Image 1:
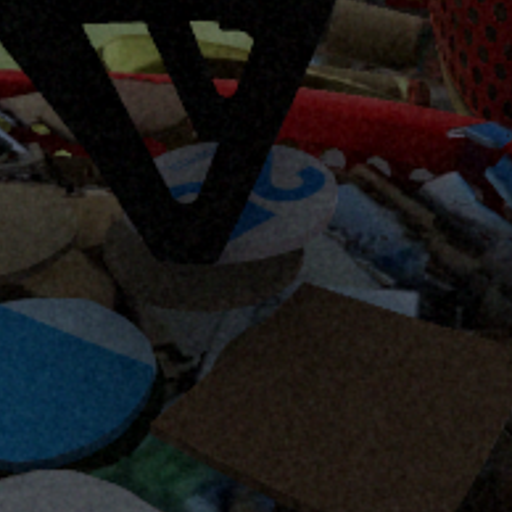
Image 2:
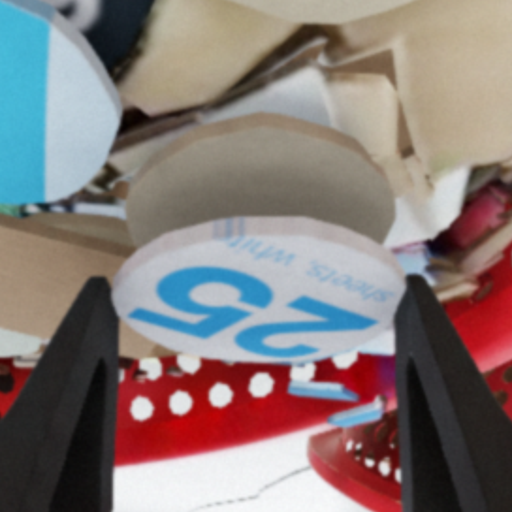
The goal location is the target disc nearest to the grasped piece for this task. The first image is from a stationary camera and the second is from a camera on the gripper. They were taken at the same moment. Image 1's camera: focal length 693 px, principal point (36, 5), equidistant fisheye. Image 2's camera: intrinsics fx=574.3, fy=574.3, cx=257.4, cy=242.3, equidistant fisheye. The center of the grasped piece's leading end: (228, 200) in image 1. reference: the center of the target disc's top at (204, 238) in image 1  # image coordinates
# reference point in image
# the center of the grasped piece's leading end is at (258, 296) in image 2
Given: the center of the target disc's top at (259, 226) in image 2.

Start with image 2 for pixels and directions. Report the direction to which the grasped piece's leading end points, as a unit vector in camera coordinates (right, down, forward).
[-0.01, -0.84, 0.54]
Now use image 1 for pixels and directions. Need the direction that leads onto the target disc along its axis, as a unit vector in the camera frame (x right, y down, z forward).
[0.13, 0.97, 0.21]
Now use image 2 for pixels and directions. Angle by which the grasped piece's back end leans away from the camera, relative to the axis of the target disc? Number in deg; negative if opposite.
1
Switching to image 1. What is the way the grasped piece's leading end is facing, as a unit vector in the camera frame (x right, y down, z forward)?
[0.11, 0.97, 0.22]
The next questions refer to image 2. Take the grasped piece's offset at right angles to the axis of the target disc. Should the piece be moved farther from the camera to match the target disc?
No
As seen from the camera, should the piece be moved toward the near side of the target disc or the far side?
near
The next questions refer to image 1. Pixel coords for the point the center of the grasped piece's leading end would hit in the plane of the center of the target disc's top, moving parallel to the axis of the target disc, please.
(228, 240)
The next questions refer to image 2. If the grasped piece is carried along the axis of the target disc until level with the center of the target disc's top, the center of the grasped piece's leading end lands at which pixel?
(258, 244)
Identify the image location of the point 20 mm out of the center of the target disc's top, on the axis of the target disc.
(260, 314)
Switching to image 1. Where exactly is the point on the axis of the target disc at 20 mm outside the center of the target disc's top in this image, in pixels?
(202, 174)
